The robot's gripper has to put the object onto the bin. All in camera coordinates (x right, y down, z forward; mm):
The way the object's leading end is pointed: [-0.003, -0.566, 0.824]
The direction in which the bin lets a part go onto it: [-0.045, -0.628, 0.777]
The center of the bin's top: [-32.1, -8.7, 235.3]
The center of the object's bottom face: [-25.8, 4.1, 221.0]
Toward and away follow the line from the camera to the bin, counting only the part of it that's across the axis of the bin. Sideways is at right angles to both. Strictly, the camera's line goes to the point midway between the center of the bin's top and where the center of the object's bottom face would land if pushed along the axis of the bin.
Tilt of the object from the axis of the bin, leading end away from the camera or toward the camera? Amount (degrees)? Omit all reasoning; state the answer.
Away, 4°
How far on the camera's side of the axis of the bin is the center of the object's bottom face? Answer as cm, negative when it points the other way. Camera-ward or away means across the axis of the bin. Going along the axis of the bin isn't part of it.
-0.03
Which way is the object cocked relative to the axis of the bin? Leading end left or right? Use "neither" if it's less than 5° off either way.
neither
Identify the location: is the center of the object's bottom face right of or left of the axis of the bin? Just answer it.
Right
